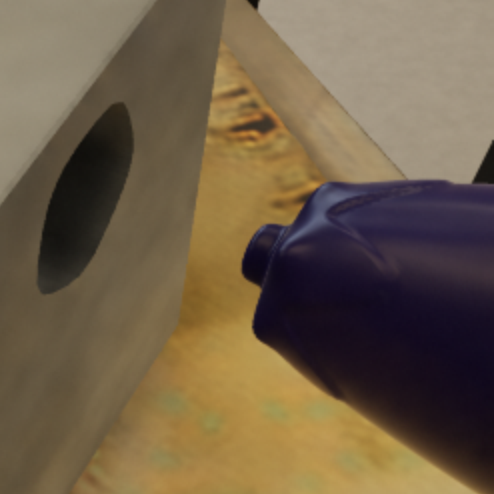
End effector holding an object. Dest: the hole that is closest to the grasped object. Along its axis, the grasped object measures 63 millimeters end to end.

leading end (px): x=248, y=248
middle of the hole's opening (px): x=86, y=203
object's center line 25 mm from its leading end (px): x=476, y=322
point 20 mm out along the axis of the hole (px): x=233, y=255
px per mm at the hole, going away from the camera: 2.5
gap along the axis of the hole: 21.5 mm
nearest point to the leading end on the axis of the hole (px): x=245, y=260
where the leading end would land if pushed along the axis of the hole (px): x=87, y=192

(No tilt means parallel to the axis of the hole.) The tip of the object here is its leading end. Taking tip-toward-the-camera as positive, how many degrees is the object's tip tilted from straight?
-3 degrees

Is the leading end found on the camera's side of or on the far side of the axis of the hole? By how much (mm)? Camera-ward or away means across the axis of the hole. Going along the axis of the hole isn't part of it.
camera's side, 1.3 mm

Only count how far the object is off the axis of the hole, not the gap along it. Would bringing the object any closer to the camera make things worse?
Yes

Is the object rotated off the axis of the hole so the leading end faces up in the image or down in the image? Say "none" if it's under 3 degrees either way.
none

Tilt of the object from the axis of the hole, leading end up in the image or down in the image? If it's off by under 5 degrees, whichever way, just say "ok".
ok
